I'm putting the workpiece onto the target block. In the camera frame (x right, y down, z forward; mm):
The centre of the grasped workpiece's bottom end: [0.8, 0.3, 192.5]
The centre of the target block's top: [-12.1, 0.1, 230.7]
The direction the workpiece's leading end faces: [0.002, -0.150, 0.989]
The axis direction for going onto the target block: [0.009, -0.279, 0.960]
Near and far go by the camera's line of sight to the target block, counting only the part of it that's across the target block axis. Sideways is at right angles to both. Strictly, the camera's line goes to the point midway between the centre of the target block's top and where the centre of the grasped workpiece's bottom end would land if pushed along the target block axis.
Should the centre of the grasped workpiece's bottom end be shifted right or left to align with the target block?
left

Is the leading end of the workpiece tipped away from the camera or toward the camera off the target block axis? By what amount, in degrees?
away, 8°

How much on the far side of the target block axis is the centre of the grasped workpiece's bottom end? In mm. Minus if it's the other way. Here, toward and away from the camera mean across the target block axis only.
-12.0
